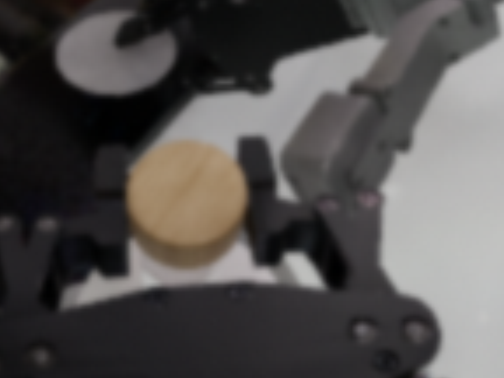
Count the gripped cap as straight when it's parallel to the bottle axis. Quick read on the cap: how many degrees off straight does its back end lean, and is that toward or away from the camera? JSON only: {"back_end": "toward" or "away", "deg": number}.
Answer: {"back_end": "toward", "deg": 9}

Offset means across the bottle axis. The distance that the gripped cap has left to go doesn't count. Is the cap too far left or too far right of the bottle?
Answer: right

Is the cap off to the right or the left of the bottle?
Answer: It's off to the right.

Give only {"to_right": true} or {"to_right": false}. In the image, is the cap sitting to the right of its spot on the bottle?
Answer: {"to_right": true}

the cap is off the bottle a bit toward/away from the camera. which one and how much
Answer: toward, 3.1 mm
